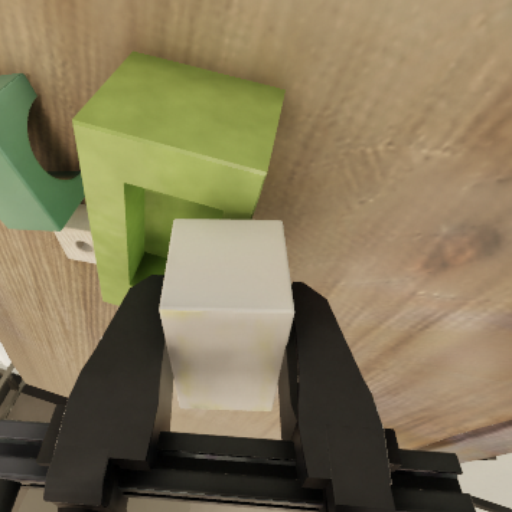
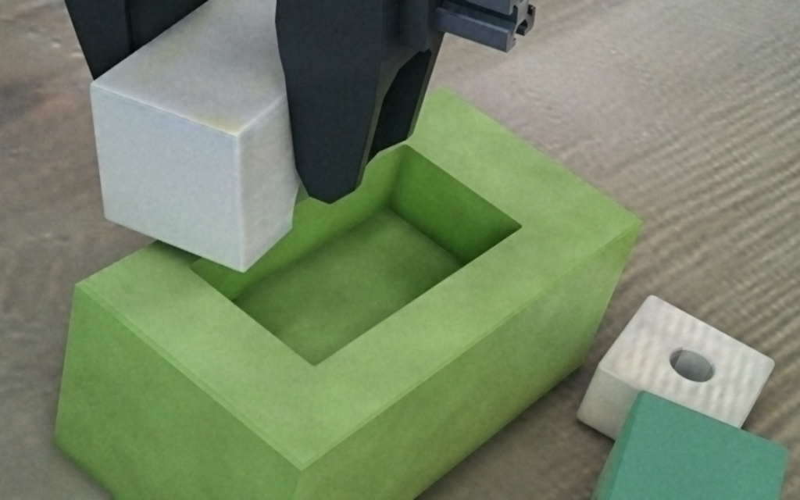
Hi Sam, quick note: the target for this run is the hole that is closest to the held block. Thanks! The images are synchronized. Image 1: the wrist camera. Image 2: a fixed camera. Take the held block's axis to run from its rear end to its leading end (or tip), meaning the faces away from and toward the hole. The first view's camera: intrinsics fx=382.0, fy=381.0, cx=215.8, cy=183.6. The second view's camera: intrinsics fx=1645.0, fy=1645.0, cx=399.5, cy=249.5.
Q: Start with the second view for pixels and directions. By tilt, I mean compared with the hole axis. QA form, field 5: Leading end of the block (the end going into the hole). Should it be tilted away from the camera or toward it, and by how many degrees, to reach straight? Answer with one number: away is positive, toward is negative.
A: 2.2°
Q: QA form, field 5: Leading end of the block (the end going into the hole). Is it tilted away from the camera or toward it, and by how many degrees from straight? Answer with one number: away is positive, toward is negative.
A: -2.2°
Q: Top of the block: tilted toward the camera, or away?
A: Away
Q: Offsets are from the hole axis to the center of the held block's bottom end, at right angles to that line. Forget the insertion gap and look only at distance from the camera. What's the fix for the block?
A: Move it toward the camera.
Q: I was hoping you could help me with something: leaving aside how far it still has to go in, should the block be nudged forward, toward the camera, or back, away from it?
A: forward
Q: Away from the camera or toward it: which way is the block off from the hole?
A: away
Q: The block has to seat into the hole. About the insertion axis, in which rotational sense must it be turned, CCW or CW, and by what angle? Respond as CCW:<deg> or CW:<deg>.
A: CW:9.2
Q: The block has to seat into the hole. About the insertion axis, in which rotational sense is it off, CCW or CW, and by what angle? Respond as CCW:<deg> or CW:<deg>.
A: CCW:9.2
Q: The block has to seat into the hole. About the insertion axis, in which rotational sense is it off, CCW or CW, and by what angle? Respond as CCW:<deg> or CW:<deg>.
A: CCW:9.2
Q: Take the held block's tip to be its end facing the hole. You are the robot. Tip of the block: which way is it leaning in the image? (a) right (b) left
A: a
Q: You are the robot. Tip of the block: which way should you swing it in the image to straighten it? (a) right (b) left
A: b
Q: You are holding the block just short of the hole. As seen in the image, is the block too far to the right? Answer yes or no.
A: No
